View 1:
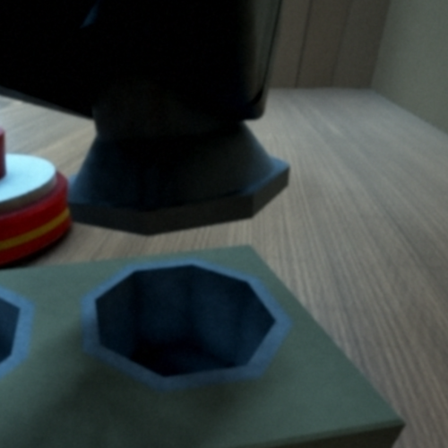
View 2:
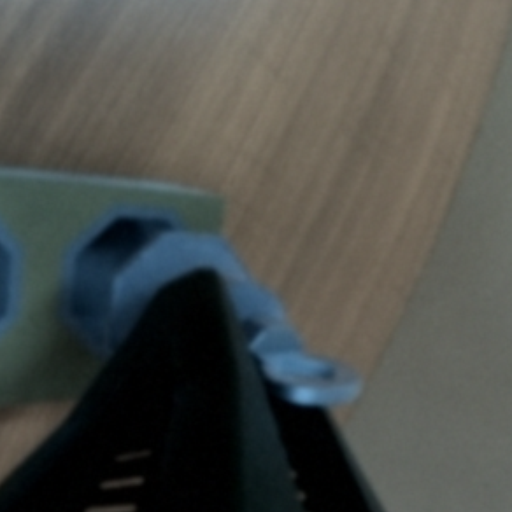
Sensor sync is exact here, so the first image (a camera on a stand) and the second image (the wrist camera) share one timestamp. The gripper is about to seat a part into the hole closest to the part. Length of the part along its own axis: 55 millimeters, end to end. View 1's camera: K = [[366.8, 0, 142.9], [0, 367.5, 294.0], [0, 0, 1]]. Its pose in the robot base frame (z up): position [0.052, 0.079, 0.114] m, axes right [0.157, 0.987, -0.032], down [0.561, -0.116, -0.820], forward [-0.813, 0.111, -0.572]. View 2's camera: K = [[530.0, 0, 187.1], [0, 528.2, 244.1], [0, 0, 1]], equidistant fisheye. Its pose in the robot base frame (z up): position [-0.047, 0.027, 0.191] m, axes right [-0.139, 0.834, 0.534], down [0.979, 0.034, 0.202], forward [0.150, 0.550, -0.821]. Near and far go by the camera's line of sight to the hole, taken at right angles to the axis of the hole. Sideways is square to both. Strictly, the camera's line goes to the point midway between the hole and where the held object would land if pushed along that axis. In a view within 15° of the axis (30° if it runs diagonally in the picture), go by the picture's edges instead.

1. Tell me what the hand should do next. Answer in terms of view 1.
Swing the part's rear end 5.1 degrees right and 2.3 degrees towards the camera, pivoting on its leading end. Shift the part 2 mm right. Then guide it straight in.
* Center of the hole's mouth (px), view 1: (180, 309)
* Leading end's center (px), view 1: (172, 192)
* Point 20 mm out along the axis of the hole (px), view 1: (183, 227)
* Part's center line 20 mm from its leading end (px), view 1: (162, 65)
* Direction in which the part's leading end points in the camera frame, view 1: [0.12, 0.84, 0.53]
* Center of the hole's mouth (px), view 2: (135, 284)
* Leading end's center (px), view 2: (178, 310)
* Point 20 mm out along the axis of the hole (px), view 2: (171, 305)
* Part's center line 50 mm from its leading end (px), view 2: (322, 385)
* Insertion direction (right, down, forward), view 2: [-0.53, -0.20, 0.82]
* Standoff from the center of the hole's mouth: 27 mm
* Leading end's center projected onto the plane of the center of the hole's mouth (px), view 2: (128, 281)
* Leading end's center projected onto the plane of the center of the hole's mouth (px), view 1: (170, 308)
